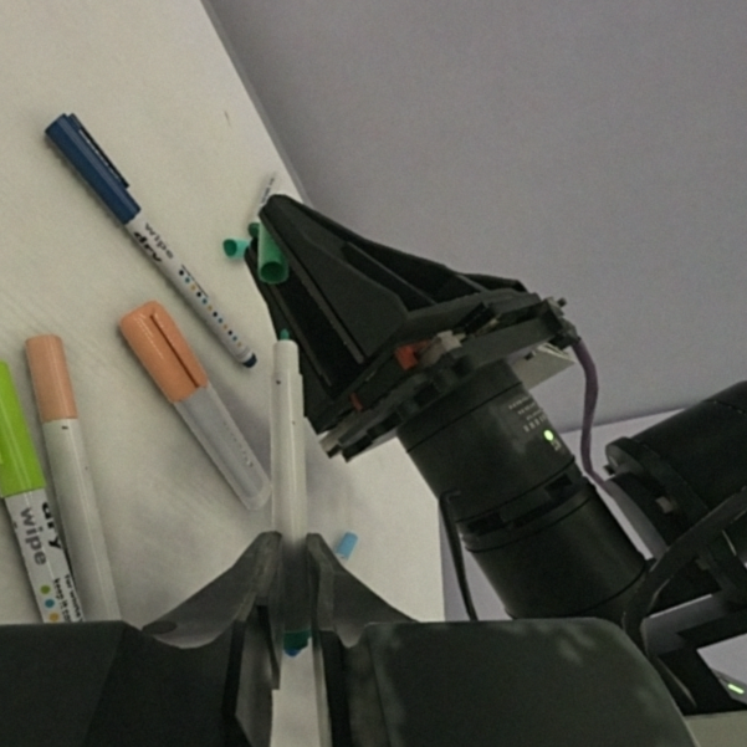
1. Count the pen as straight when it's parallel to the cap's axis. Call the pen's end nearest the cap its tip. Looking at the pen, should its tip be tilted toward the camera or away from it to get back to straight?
away
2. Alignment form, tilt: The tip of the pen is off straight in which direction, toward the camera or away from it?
The tip is off straight by 16° toward the camera.
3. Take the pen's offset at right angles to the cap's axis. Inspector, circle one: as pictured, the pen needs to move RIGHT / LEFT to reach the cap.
Left
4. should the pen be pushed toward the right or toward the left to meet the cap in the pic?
toward the left
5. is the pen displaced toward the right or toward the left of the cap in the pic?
toward the right
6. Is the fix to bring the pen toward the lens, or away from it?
Toward the lens, 2 mm.
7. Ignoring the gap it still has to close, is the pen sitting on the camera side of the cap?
No
